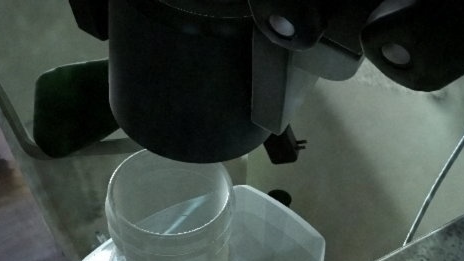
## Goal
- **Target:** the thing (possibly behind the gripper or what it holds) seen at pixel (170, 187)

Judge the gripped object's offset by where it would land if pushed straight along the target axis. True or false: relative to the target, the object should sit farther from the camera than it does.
False

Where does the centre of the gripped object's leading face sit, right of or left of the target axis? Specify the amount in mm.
right, 7 mm

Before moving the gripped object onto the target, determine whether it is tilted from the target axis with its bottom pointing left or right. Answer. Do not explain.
left

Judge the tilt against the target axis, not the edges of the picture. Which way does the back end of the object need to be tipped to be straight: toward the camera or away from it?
The back end needs to be tipped away from the camera.
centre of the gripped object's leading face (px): (195, 98)
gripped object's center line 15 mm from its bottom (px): (201, 53)
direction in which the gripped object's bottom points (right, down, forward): [-0.16, 0.60, 0.79]
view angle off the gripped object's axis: 44°
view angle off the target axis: 41°
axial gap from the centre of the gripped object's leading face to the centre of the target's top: 31 mm
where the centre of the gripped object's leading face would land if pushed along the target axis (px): (196, 183)
